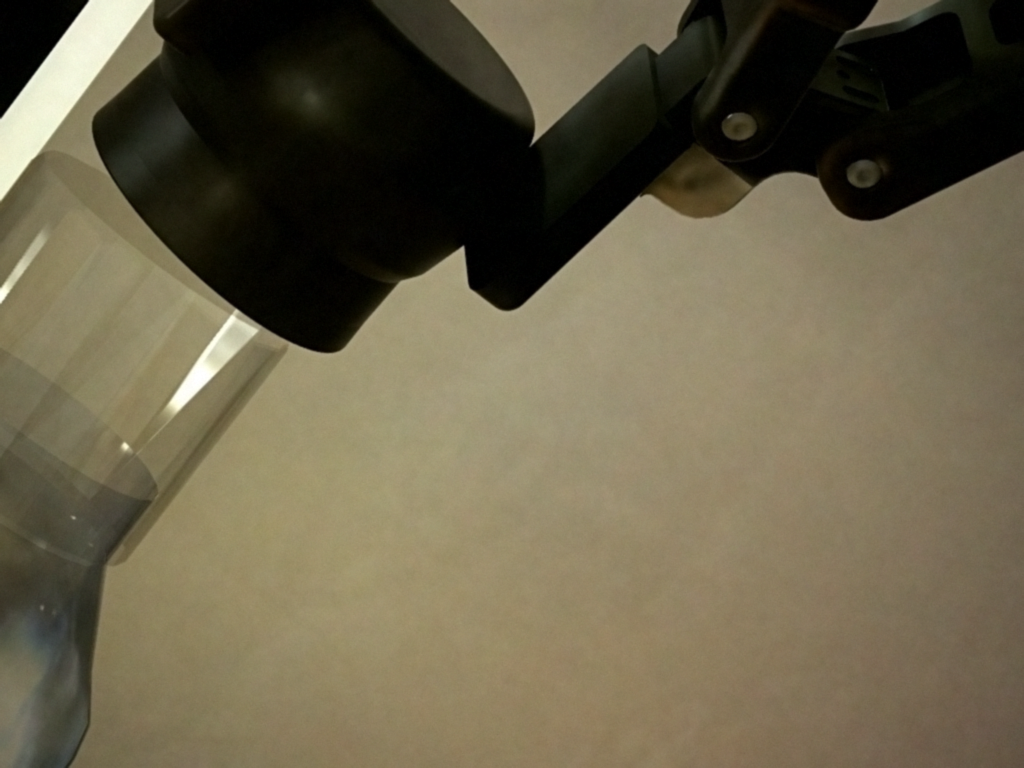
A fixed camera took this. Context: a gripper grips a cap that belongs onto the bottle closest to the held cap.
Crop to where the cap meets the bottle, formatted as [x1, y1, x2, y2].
[0, 0, 600, 600]
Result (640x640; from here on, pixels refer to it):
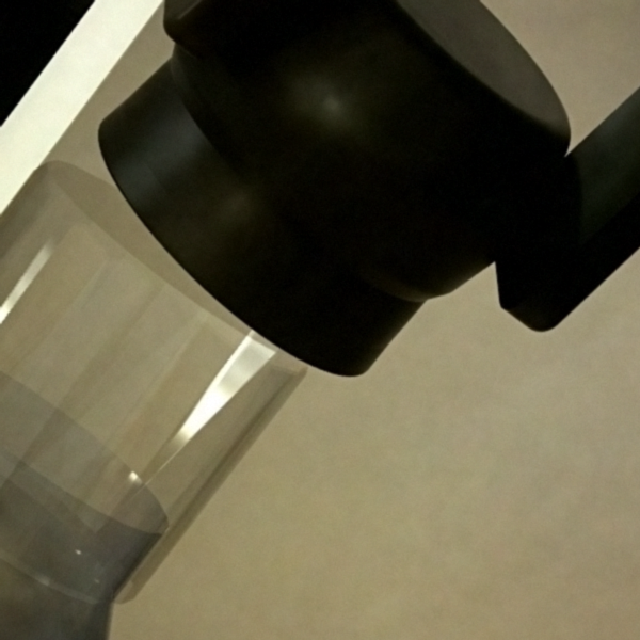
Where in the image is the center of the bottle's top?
(180, 259)
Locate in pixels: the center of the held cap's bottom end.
(235, 246)
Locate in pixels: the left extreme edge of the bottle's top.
(47, 158)
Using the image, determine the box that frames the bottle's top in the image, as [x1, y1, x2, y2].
[46, 158, 311, 361]
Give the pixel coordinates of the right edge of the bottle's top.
(312, 359)
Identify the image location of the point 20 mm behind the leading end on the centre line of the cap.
(337, 139)
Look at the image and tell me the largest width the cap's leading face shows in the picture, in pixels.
364
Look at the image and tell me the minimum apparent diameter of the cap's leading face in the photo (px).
102
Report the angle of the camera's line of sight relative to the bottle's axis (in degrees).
81
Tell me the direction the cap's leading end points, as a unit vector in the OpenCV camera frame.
[-0.68, 0.68, 0.26]
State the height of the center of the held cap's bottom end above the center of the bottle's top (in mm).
5.4
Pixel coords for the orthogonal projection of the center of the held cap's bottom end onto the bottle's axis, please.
(204, 226)
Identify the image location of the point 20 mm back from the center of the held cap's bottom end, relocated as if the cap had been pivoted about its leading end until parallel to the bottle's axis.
(327, 125)
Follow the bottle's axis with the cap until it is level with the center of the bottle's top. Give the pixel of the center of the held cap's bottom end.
(210, 278)
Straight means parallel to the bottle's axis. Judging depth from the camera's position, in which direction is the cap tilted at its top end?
Toward the camera's position
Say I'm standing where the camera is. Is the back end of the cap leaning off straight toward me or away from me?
Toward
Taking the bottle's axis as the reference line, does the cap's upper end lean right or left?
Right
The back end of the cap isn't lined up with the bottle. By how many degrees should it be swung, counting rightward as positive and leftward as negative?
-6°
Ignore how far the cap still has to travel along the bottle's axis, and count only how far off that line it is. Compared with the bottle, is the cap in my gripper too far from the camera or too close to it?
It's too far from the camera.
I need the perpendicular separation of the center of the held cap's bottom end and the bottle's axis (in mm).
5.5
